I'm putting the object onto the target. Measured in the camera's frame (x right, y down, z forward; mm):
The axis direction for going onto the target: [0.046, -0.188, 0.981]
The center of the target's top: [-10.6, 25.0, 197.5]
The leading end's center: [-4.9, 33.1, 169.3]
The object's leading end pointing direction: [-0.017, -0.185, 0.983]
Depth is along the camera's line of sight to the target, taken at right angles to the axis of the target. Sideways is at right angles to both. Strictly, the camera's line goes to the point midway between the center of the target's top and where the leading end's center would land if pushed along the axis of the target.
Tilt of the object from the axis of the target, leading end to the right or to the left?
left
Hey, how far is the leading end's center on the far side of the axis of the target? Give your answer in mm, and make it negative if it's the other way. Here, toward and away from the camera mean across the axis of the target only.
1
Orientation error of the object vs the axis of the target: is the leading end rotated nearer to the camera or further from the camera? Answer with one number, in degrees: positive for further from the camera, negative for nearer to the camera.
1
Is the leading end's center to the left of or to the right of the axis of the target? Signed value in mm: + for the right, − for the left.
8
